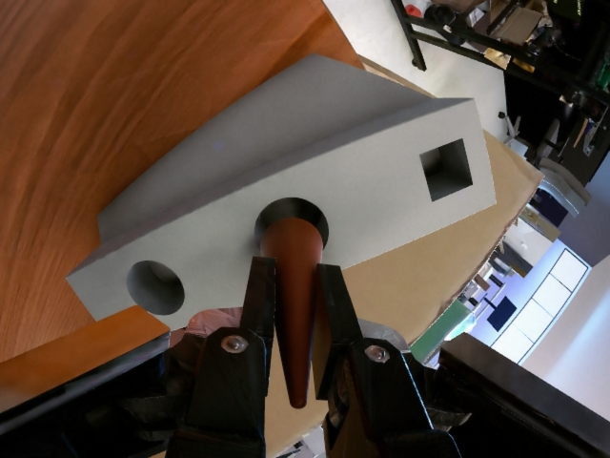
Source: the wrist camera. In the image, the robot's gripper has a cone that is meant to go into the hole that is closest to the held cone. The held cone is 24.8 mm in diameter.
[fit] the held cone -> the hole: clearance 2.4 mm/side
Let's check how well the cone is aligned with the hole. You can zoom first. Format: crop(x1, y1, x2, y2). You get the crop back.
crop(160, 130, 470, 440)
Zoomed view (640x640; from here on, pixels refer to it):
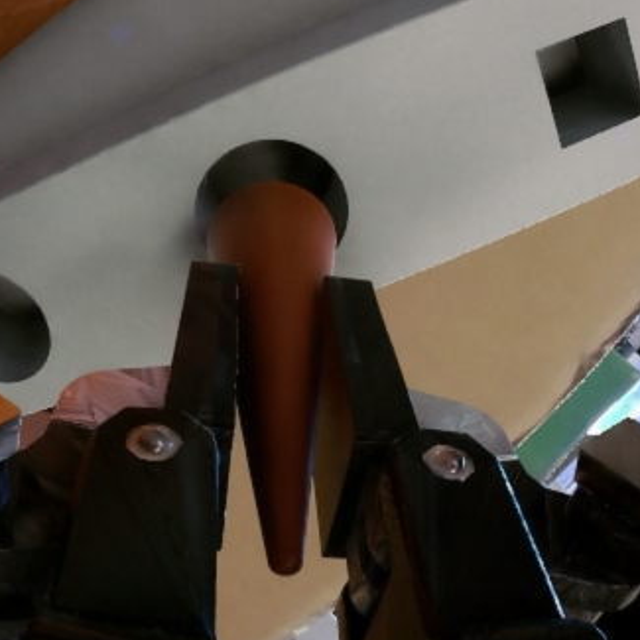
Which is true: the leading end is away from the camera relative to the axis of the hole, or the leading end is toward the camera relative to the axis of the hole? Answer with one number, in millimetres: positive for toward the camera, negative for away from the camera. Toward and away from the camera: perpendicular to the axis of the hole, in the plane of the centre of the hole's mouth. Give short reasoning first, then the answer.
Leading end at (271, 242), hole at (271, 214)
Gap along the axis ≈ 1.1 mm
Pushed straight in, it lands at (271, 239)
Its miss has a component of 25.4 px away from the camera
Scale that way ≈ 4.77 px/mm
Offset = 25.4 / 4.77 = 5.3 mm
So: -5.3
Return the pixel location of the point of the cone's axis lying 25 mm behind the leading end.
(274, 306)
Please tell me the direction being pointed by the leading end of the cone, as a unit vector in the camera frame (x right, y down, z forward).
[-0.05, -0.35, 0.93]
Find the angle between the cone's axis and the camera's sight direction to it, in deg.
24°
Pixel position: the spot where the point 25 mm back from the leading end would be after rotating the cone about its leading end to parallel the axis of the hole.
(274, 309)
